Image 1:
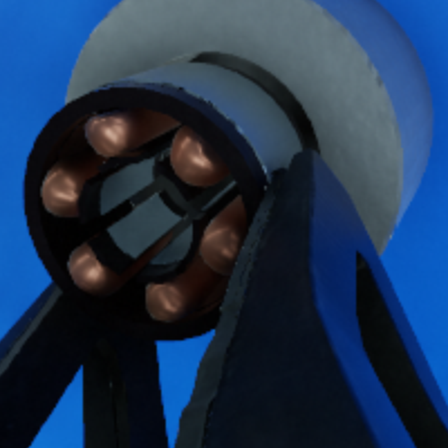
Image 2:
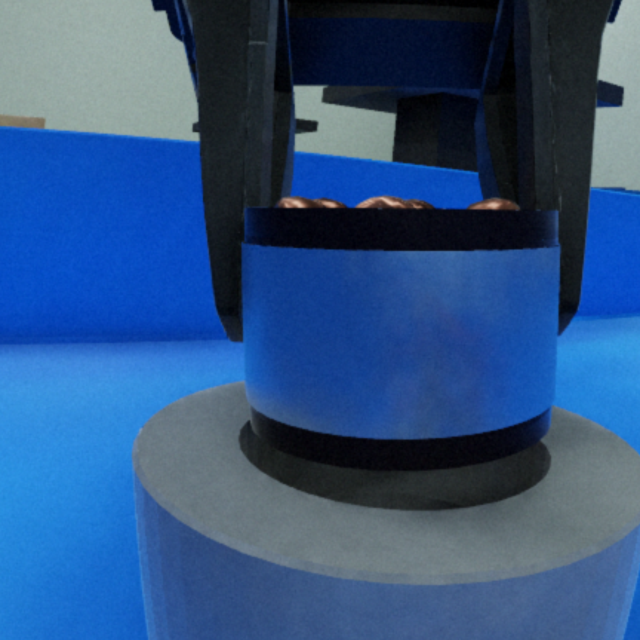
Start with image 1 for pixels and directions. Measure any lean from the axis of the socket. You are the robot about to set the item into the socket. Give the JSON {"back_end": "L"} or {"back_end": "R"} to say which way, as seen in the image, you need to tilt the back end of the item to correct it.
{"back_end": "L"}
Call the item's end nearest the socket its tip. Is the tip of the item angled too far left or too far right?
Too far left
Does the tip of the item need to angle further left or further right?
Further right
